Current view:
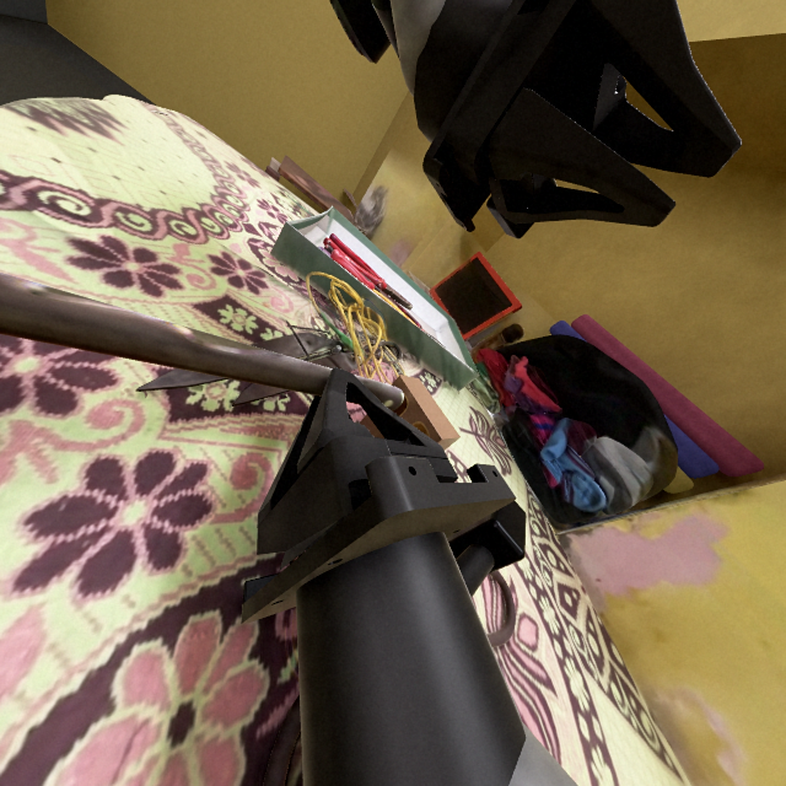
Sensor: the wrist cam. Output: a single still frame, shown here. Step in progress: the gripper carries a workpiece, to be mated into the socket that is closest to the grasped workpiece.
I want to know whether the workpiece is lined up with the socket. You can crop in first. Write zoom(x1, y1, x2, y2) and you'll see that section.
zoom(320, 340, 450, 470)
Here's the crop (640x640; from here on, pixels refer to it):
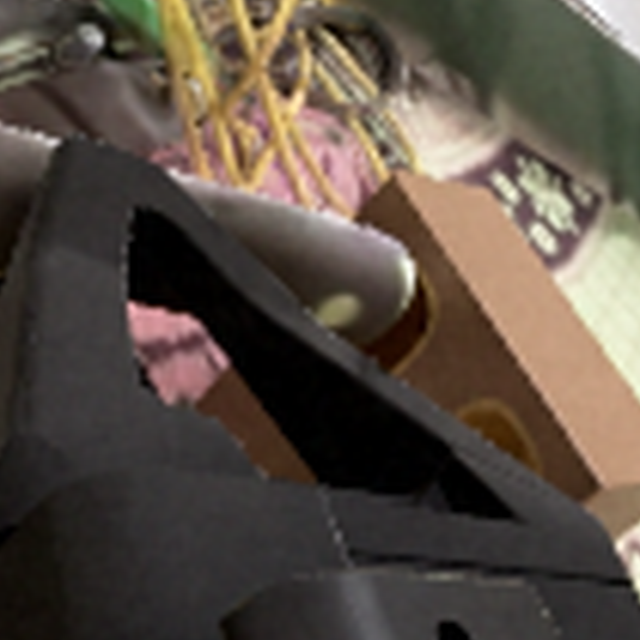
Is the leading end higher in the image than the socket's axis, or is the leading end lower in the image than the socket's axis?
higher
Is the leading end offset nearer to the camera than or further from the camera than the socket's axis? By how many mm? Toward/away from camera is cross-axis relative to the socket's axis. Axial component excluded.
0.5 mm nearer
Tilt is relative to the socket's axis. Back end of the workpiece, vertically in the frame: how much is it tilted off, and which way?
5°, up
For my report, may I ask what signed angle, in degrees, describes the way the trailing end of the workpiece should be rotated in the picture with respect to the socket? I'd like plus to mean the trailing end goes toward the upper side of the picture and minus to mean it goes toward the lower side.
-5°
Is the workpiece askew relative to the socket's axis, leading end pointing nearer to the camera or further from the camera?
nearer
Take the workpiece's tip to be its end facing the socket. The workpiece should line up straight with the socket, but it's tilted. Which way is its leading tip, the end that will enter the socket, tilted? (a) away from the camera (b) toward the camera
b
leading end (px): [377, 292]
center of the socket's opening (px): [381, 317]
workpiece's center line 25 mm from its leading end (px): [261, 265]
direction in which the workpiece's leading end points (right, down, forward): [0.71, 0.19, 0.68]
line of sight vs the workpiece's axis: 46°
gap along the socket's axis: 2.1 mm
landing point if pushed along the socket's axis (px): [385, 293]
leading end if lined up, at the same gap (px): [372, 316]
